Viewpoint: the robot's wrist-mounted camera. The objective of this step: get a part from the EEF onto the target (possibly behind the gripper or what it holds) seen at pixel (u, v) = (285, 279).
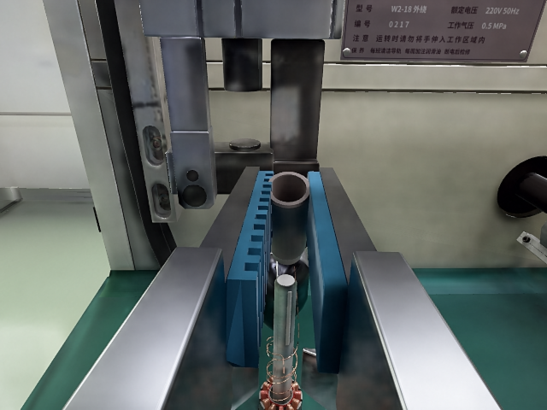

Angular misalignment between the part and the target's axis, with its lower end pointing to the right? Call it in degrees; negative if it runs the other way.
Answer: +0.5

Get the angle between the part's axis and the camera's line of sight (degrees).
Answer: 28.7

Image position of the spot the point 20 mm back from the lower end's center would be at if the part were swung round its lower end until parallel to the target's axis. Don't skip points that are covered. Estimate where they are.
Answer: (289, 191)

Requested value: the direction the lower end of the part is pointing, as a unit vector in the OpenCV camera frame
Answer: [0.02, 0.60, 0.80]

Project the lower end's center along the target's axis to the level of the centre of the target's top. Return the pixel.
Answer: (285, 283)

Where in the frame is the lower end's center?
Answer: (287, 251)

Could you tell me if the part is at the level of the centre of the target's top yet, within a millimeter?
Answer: No

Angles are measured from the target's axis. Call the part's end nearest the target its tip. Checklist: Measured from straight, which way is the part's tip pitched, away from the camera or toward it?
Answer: The tip is pitched 26.9° away from the camera.

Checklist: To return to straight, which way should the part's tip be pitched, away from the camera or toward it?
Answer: The tip should be pitched 26.9° toward the camera.

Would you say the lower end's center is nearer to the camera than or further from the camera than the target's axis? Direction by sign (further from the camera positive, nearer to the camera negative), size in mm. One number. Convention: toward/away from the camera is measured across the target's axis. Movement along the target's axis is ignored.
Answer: -1.8

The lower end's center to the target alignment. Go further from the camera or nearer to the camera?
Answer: Further

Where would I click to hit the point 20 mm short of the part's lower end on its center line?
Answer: (287, 213)

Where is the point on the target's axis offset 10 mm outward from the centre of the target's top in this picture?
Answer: (286, 254)
